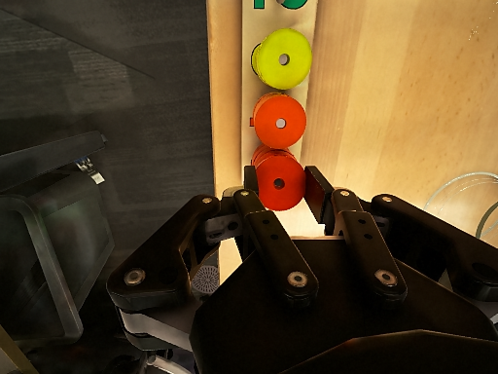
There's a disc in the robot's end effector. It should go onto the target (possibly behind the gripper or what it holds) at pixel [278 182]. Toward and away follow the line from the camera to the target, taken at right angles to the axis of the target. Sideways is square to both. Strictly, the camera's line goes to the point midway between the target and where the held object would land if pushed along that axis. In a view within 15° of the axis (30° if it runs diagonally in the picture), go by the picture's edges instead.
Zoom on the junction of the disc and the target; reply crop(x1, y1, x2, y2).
crop(230, 140, 330, 240)
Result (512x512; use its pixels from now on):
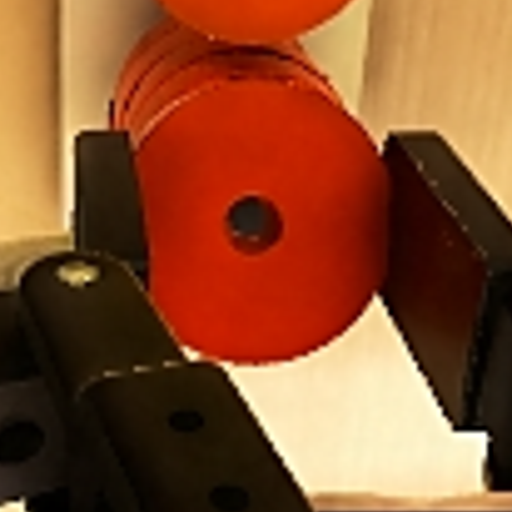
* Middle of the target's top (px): [250, 216]
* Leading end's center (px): [243, 218]
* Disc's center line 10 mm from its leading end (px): [257, 224]
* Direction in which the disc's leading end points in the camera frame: [-0.06, -0.10, 0.99]
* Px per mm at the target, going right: 7.0
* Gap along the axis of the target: 8.2 mm
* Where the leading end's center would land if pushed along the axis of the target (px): [236, 195]
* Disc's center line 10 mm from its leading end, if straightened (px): [254, 248]
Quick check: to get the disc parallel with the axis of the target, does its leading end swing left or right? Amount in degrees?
8° right
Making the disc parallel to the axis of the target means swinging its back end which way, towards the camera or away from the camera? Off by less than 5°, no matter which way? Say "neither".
Away
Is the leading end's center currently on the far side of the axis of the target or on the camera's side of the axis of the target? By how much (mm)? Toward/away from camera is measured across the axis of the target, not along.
3.9 mm to the camera's side
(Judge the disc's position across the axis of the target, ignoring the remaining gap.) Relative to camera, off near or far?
Near
